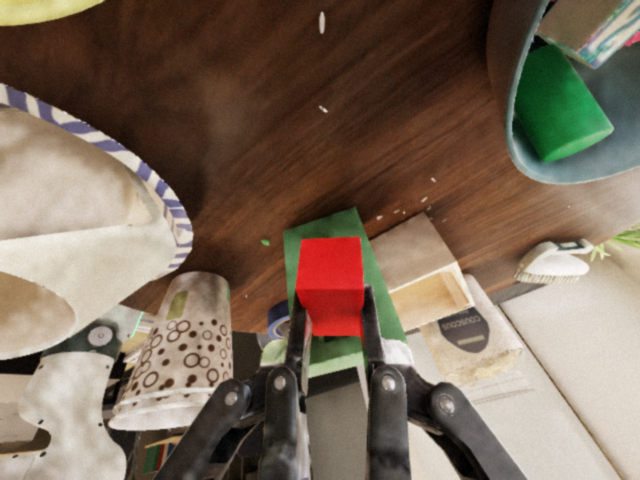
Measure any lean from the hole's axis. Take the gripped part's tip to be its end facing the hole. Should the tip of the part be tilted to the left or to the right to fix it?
The tip should be tilted to the right.

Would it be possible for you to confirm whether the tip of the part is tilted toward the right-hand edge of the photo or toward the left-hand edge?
It is tilted toward the left-hand edge.

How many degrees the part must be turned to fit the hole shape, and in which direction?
12° counterclockwise

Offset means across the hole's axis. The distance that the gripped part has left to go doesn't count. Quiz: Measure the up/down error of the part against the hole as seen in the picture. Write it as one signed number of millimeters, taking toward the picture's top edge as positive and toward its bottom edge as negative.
-4.3 mm
